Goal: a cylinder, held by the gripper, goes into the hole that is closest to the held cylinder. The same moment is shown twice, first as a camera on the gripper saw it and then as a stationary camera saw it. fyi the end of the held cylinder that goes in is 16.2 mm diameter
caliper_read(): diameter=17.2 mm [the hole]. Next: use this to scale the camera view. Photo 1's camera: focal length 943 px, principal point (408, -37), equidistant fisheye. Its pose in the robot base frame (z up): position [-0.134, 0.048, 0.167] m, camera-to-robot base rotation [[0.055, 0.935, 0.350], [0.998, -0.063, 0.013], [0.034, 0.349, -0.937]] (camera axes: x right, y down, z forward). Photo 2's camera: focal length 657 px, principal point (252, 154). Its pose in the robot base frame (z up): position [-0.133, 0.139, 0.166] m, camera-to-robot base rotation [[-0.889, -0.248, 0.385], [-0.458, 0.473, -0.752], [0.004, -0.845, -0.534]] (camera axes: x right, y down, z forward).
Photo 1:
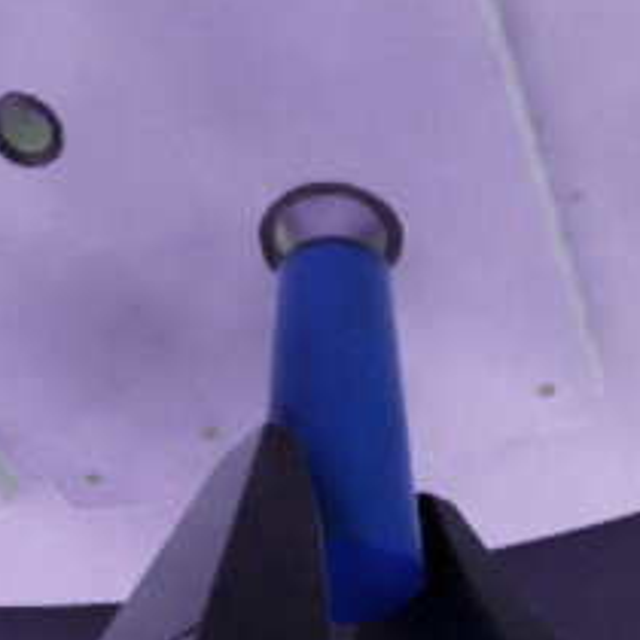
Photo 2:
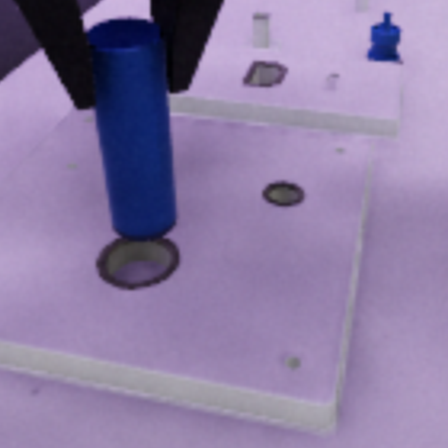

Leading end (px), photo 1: (333, 280)
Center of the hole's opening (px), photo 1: (331, 240)
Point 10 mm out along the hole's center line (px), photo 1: (328, 282)
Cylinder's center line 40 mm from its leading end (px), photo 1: (338, 511)
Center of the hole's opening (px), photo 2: (138, 259)
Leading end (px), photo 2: (145, 221)
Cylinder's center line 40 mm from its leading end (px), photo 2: (127, 75)
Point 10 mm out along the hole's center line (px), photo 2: (134, 229)
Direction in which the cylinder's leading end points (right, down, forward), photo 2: [0.00, 0.82, 0.57]
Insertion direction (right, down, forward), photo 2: [0.00, 0.85, 0.53]
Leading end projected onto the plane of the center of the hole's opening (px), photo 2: (149, 268)
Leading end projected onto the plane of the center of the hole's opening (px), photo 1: (336, 216)
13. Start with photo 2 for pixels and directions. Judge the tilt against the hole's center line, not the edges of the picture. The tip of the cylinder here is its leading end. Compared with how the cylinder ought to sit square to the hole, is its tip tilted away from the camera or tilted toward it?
Away from the camera
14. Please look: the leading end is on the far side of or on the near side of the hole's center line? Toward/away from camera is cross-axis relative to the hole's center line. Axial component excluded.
Near side
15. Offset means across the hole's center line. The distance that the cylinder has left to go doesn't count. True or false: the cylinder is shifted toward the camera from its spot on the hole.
True
